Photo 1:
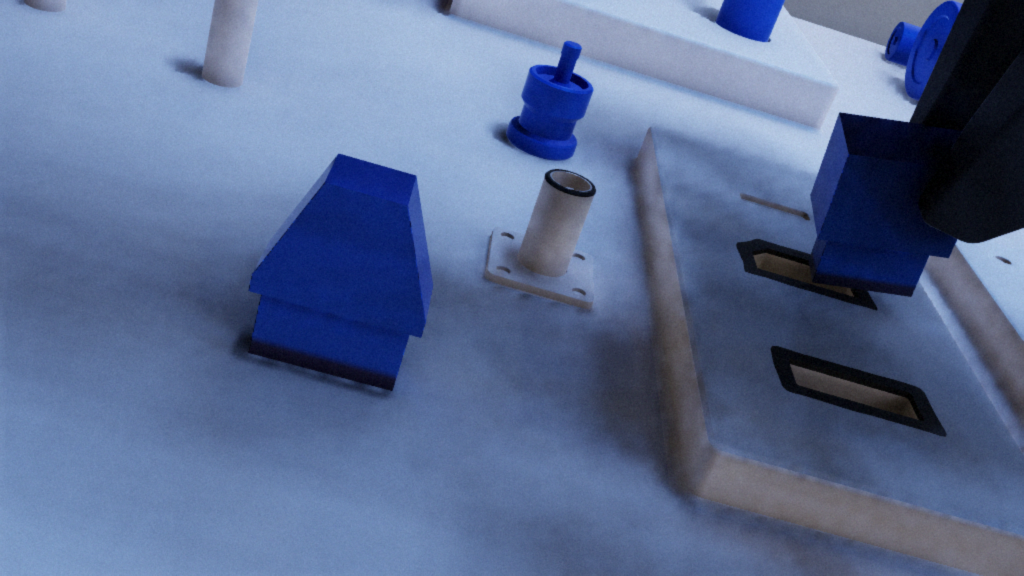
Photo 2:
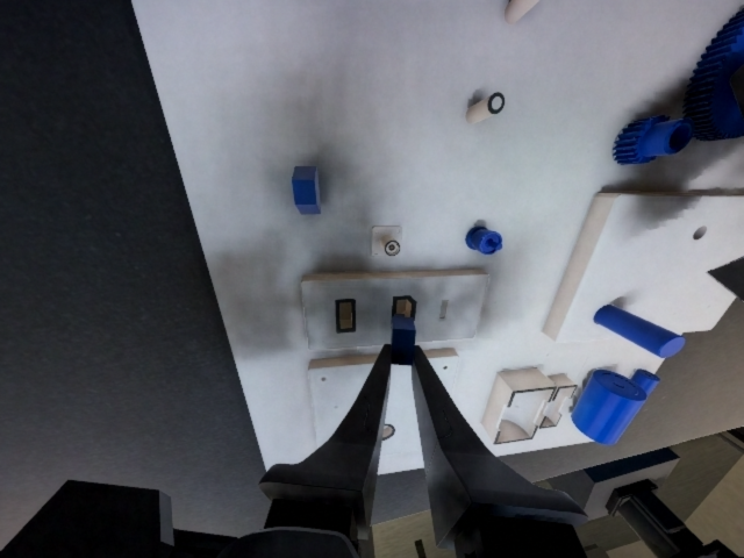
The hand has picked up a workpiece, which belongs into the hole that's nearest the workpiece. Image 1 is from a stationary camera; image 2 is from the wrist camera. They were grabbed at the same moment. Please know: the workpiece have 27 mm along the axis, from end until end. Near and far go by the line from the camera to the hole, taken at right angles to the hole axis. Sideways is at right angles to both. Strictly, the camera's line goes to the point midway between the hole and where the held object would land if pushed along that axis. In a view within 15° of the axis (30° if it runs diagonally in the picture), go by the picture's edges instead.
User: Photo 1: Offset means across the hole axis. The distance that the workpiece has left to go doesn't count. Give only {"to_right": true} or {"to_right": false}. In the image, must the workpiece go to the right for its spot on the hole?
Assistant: {"to_right": false}
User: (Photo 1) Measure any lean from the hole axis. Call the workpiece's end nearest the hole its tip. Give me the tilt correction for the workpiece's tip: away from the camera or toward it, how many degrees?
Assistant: Toward the camera, 15°
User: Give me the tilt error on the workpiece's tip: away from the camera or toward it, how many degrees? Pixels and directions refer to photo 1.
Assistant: Away from the camera, 15°
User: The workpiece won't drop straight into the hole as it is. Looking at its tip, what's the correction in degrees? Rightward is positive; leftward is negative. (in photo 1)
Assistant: -5°
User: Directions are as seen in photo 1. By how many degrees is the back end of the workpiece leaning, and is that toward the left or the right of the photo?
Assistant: 5°, toward the left.
